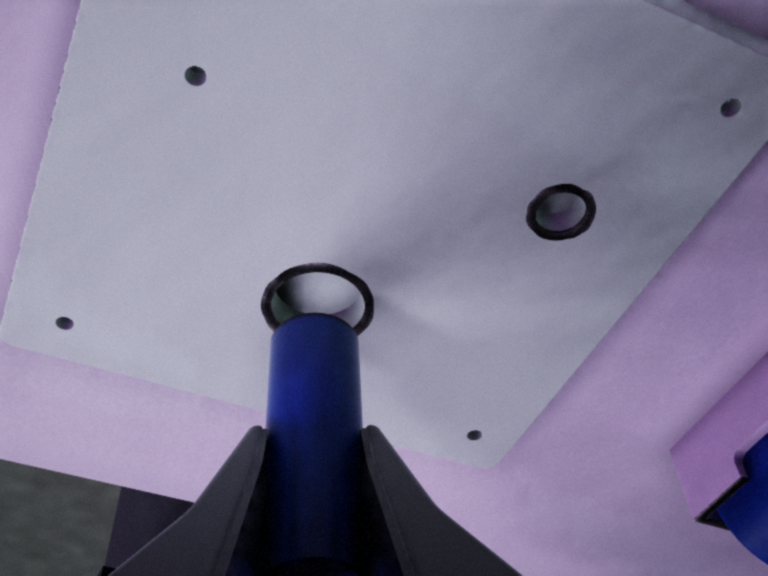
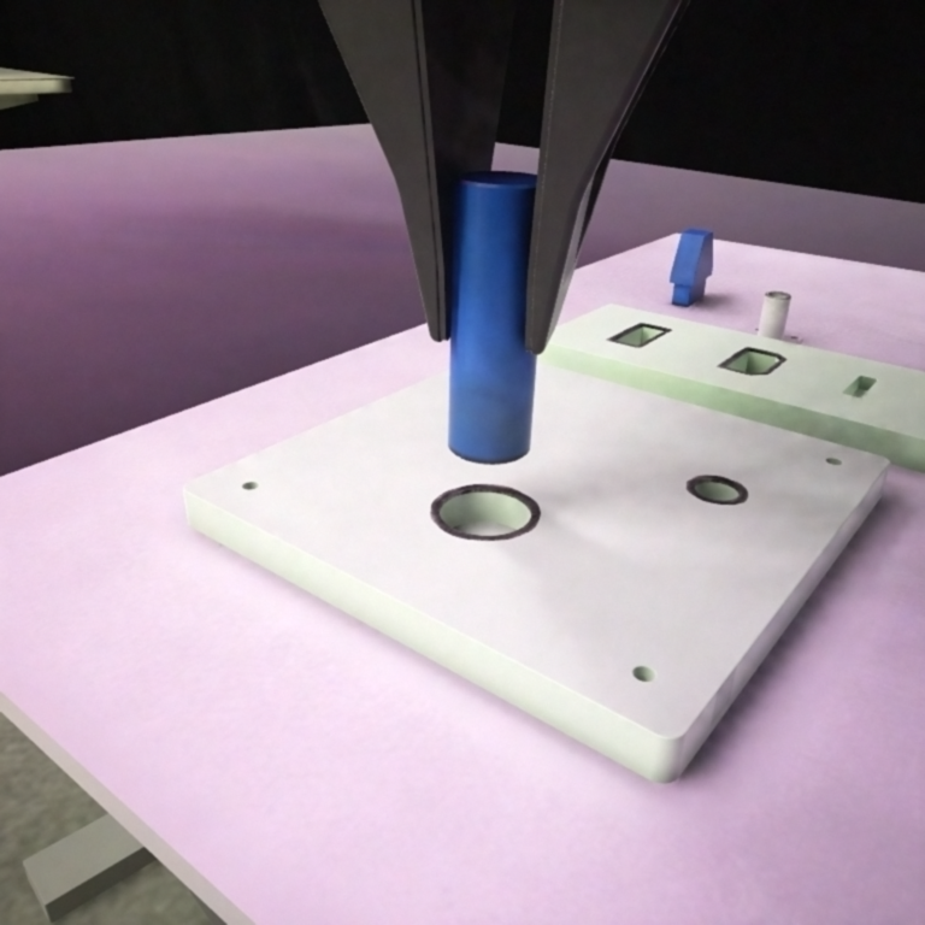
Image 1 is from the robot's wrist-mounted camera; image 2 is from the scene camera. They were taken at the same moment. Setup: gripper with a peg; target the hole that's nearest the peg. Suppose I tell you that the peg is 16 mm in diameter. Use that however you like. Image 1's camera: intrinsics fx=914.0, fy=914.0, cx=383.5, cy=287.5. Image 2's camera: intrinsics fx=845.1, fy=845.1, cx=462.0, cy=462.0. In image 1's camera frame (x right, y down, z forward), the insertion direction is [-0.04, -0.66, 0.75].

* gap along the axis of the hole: 13 mm

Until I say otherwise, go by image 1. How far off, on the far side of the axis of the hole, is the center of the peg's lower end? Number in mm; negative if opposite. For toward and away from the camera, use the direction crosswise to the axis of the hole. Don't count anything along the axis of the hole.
-3
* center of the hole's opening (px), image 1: [318, 308]

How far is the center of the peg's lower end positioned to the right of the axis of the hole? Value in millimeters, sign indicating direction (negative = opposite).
0

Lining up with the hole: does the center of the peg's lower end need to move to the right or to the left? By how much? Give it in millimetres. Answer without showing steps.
0 mm
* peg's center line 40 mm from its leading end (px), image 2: [499, 237]
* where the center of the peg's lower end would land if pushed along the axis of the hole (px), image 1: [315, 296]
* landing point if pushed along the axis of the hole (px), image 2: [487, 504]
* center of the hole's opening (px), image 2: [485, 511]
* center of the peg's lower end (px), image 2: [488, 447]
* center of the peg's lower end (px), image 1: [314, 343]
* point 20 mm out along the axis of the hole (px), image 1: [316, 384]
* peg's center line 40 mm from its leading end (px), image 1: [313, 531]
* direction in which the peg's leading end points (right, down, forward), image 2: [-0.03, 0.89, 0.45]
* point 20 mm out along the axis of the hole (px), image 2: [488, 418]

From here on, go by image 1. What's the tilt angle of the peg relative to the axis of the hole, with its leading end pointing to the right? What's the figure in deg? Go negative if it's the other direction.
-0.8

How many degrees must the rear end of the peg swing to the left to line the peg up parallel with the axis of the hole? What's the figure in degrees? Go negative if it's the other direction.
0.8

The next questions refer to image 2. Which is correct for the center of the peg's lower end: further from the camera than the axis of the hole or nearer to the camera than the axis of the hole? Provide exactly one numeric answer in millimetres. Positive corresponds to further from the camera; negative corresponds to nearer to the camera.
3
